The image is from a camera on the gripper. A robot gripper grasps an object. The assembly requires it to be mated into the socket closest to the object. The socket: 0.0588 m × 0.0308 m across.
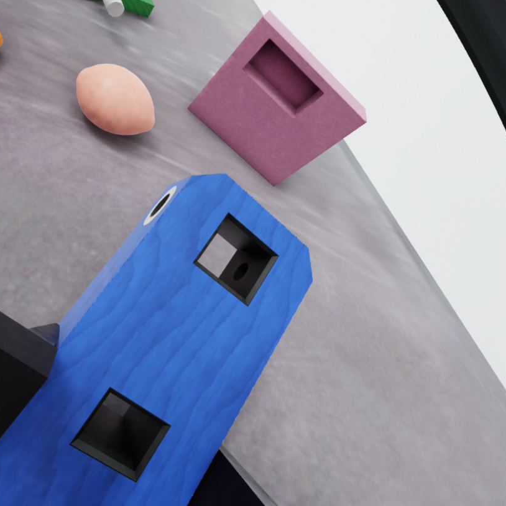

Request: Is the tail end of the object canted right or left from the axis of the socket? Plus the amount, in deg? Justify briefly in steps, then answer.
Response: Leading end at (248, 212)
50 mm back along its center line: (167, 332)
If it were straight, that would be at (205, 336)
The difference has a component of 37.1 px left
At about 3.45 px/mm, that's 37.1 / 3.45 = 10.8 mm
Its tail end leans asin(10.8 / 50) = 12° that way, so its leading end points right
=> left, 12°
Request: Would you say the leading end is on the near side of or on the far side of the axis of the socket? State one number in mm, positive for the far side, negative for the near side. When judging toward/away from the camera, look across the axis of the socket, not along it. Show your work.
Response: Leading end at (248, 212), socket at (282, 81)
Gap along the axis ≈ 165.4 mm
Pushed straight in, it lands at (297, 72)
Its miss has a component of 12.6 px to the near side
Scale that way ≈ 1.34 px/mm
Offset = 12.6 / 1.34 = 9.4 mm
=> -9.4
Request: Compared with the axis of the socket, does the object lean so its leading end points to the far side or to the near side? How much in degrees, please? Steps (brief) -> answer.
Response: If it were straight, the object would be seen about 43° from end-on
It's seen about 72° from end-on
Its tail end leans 72 - 43 = 29° to the far side, so its leading end points to the near side
=> near side, 29°
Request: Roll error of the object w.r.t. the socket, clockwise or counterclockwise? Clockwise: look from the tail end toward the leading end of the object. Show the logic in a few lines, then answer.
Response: Across its leading end, its midline runs from (206, 175) to (287, 247)
Matched to the socket, that would run from (205, 175) to (289, 247)
So it's rolled about 3° clockwise
=> clockwise
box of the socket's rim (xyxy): [241, 37, 324, 119]
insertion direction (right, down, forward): [0.33, -0.58, 0.74]
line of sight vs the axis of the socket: 20°
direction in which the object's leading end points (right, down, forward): [0.58, -0.76, 0.29]
